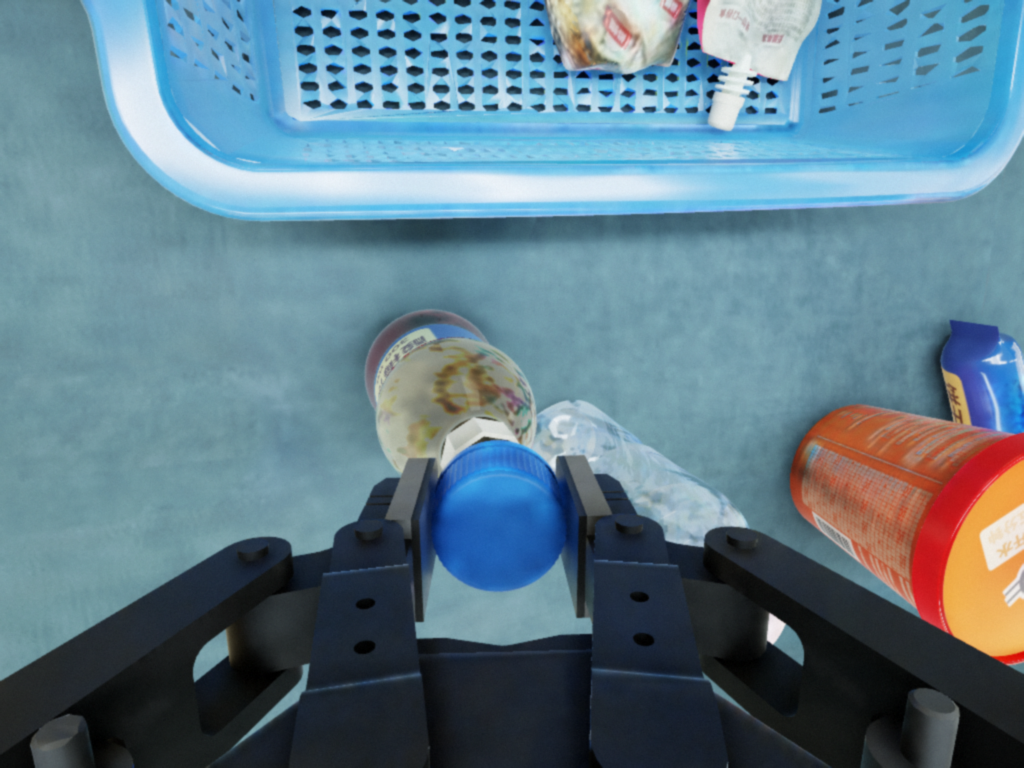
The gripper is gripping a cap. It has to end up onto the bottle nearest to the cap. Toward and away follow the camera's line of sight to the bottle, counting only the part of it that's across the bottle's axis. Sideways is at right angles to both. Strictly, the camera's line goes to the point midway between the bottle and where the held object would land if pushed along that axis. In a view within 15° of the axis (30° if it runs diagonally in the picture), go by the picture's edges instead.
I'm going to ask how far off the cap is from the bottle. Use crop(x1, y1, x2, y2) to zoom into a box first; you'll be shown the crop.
crop(370, 380, 600, 610)
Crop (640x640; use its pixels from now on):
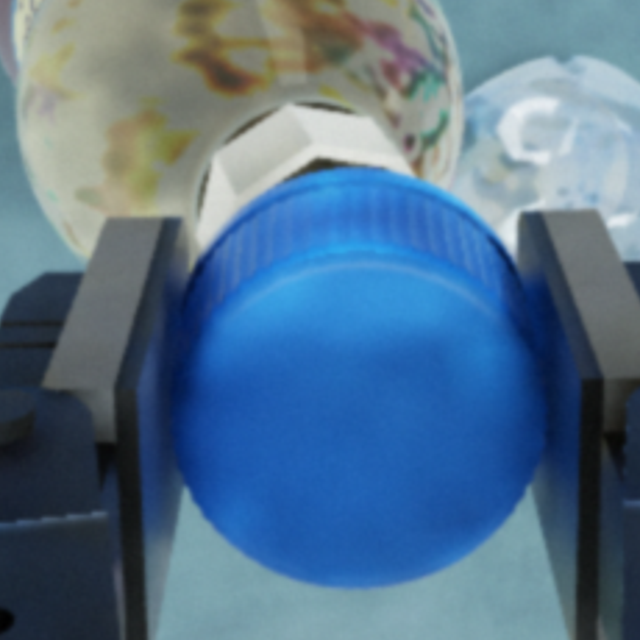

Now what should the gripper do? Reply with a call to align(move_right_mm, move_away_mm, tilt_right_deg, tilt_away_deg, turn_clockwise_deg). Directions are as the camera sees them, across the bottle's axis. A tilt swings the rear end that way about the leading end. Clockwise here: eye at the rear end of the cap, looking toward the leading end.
align(2.0, 6.6, 10, 6, 0)
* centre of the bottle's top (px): (333, 255)
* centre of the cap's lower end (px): (354, 332)
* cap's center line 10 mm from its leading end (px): (357, 382)
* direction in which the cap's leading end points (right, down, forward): [-0.05, -0.23, 0.97]
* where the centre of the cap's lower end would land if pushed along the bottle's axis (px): (287, 215)
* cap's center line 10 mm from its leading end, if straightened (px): (382, 381)
